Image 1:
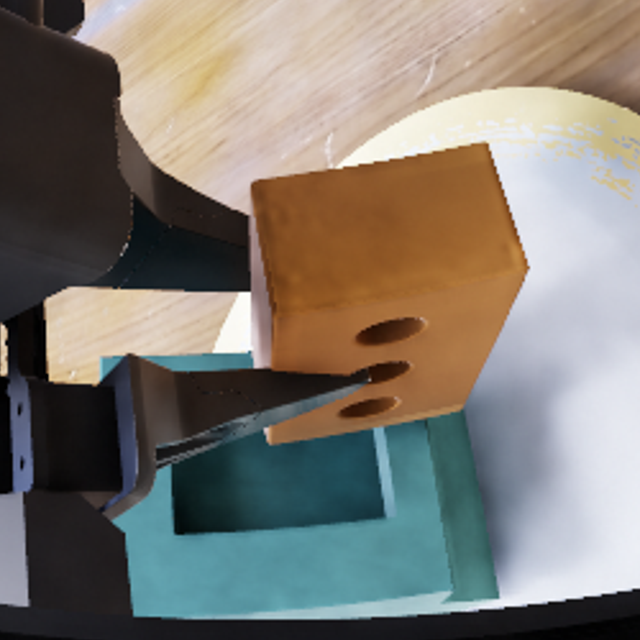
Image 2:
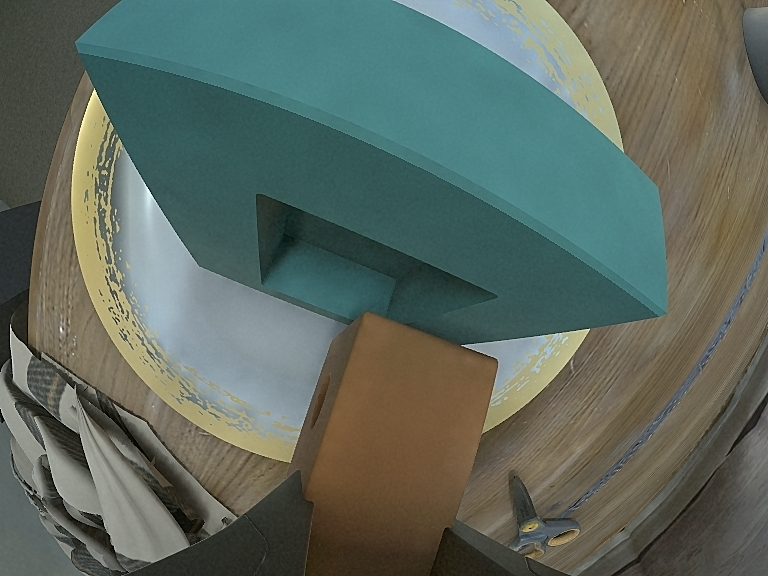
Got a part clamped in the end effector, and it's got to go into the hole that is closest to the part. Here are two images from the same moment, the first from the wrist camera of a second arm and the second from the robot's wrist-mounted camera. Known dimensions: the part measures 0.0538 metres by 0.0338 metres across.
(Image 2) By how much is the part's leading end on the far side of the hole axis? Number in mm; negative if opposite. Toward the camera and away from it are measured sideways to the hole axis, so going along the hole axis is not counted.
+27.9

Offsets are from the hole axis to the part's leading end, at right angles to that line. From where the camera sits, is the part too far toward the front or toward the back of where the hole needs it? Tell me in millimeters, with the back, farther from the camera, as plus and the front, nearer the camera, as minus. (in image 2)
+27.9 mm

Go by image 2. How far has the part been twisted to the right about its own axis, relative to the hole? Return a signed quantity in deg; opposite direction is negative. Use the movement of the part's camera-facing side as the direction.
-4

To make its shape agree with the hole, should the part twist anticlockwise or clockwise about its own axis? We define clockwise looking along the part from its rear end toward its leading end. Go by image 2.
Clockwise

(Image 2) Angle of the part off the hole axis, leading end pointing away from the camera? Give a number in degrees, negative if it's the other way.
+3

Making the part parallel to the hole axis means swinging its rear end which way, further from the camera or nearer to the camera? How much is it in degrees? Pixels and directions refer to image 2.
Further, 3 degrees

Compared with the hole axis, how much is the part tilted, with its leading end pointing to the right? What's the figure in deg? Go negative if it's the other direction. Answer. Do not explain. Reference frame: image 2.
0
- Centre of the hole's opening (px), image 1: [280, 465]
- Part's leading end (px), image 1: [355, 377]
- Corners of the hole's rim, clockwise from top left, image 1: [168, 410], [378, 395], [397, 516], [173, 535]
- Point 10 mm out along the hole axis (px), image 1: [282, 455]
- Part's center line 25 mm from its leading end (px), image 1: [361, 347]
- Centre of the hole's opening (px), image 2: [342, 289]
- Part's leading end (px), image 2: [399, 347]
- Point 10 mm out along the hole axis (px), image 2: [327, 333]
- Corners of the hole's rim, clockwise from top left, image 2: [255, 191], [500, 296], [380, 330], [261, 284]
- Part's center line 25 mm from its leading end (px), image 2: [373, 431]
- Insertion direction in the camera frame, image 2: [0.29, -0.91, 0.30]
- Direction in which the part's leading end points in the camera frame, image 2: [0.29, -0.89, 0.34]
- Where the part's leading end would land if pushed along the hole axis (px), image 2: [403, 334]
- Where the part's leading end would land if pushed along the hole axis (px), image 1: [353, 382]
